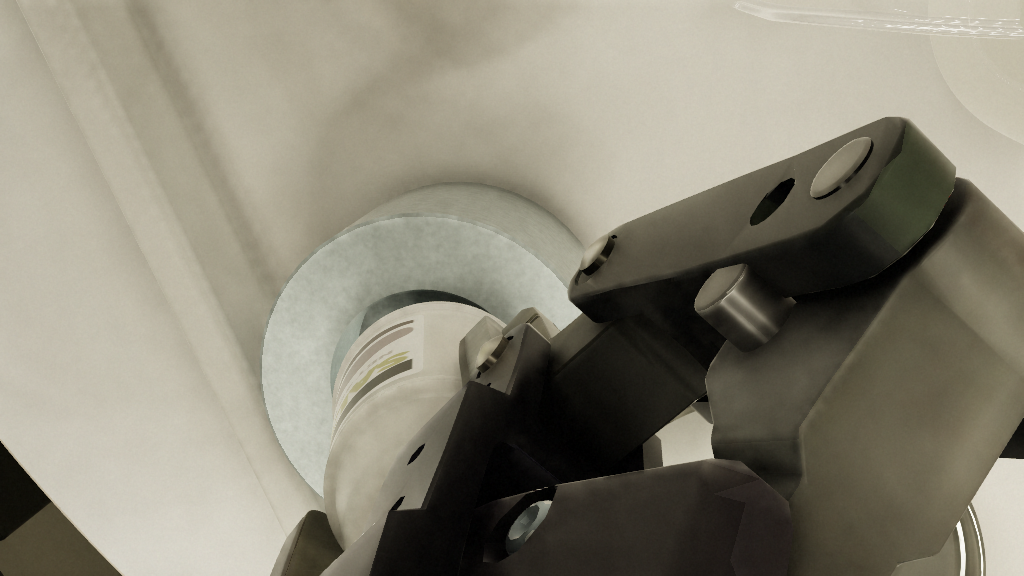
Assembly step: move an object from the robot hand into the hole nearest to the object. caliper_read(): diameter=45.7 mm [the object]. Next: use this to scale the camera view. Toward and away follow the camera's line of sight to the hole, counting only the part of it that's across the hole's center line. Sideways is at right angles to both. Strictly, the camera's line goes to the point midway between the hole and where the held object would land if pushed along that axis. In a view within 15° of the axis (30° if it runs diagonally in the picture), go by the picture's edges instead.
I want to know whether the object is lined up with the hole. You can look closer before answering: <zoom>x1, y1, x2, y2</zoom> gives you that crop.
<zoom>210, 70, 670, 530</zoom>
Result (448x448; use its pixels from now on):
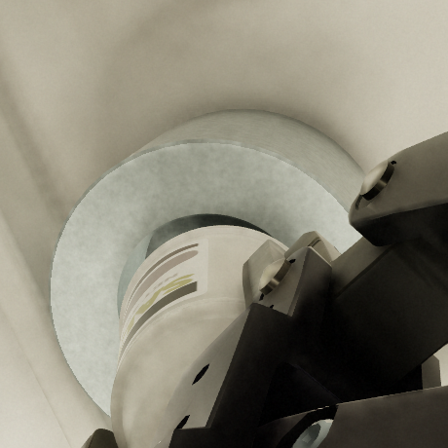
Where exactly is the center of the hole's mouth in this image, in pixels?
[213, 309]
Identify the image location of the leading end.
[223, 324]
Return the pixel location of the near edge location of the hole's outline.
[258, 226]
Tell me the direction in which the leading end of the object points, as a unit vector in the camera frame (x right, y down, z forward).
[-0.08, -0.17, 0.98]
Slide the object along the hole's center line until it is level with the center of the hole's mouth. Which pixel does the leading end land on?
[232, 307]
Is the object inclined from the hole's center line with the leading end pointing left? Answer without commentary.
Yes
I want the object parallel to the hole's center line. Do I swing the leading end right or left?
Right
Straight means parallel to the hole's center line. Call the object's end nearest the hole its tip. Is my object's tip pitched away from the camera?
Yes.
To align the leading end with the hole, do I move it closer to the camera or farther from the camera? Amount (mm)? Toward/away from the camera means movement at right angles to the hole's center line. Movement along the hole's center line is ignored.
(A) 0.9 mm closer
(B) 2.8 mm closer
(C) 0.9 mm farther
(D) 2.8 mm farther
D
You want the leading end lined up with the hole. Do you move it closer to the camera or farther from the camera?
Farther
